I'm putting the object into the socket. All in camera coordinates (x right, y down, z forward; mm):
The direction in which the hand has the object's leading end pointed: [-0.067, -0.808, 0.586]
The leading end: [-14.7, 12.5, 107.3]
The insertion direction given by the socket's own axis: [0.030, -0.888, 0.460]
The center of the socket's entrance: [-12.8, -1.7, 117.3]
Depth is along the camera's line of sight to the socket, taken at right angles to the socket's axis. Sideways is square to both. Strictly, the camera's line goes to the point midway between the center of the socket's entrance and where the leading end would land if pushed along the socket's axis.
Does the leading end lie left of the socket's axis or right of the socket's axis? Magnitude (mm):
1.7 mm left
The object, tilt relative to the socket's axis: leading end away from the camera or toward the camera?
Away
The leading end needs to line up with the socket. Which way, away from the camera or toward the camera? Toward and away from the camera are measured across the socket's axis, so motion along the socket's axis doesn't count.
Away
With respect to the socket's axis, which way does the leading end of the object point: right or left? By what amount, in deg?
4.2° left
